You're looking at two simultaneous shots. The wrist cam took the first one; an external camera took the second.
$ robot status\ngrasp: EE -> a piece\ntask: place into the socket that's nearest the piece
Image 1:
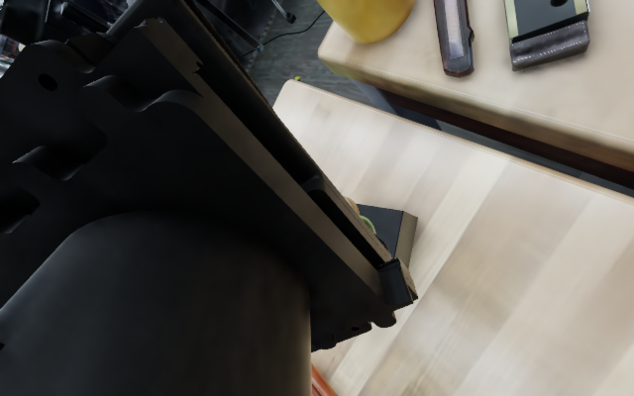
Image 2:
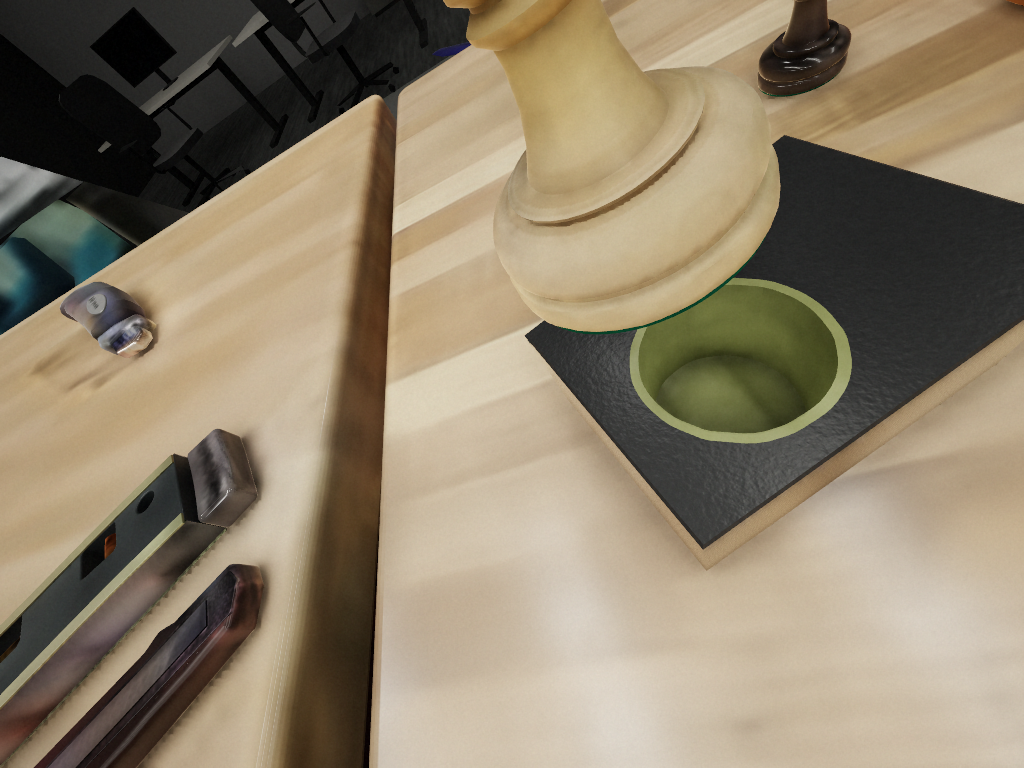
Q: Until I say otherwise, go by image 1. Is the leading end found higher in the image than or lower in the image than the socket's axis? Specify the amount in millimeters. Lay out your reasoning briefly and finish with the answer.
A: Leading end at (339, 217), socket at (355, 236)
Gap along the axis ≈ 36.6 mm
Pushed straight in, it lands at (362, 223)
Its miss has a component of 14.4 px toward the top of the picture
Scale that way ≈ 1.22 px/mm
Offset = 14.4 / 1.22 = 11.8 mm
Final answer: 11.8 mm higher
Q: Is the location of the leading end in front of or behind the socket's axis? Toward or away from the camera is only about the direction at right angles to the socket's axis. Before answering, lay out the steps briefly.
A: Image 1: leading end at (339, 217), socket at (355, 236)
Image 2: leading end at (629, 233), socket at (727, 352)
Let g be the gap along the axis, d the offset away from image 1's camera, and s the offset downward in image 1
s ≈ -11.8 mm
In image 1 it looks 13.2 mm out along the axis: 0.47 g + 0.88 d + 0.05 s = 13.2
In image 2 it looks 14.4 mm out along the axis: 0.53 g - 0.59 d + 0.61 s = 14.4
Solving: g = 36.5 mm, d = -3.8 mm
Final answer: In front
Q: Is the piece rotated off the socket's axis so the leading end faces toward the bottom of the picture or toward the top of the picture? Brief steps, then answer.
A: Leading end at (339, 217)
10 mm back along its center line: (333, 214)
If it were straight, that would be at (332, 215)
The difference has a component of 1.4 px toward the top of the picture
At about 1.45 px/mm, that's 1.4 / 1.45 = 1.0 mm
Its back end leans asin(1.0 / 10) = 6° that way, so its leading end points toward the bottom of the picture
Final answer: Down
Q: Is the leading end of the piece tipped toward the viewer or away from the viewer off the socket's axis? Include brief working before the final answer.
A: Leading end at (339, 217)
10 mm back along its center line: (333, 214)
If it were straight, that would be at (332, 215)
The difference has a component of 1.1 px toward the viewer
At about 1.21 px/mm, that's 1.1 / 1.21 = 0.9 mm
Its back end leans asin(0.9 / 10) = 5° that way, so its leading end points away from the viewer
Final answer: Away
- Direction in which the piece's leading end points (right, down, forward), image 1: [0.48, 0.27, 0.83]
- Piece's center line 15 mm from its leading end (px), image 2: (581, 116)
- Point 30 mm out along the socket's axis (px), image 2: (733, 227)
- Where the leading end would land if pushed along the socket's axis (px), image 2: (661, 376)
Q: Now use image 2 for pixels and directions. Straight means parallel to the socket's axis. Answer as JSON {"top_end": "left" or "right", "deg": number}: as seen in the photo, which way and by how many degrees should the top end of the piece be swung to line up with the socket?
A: {"top_end": "right", "deg": 8}
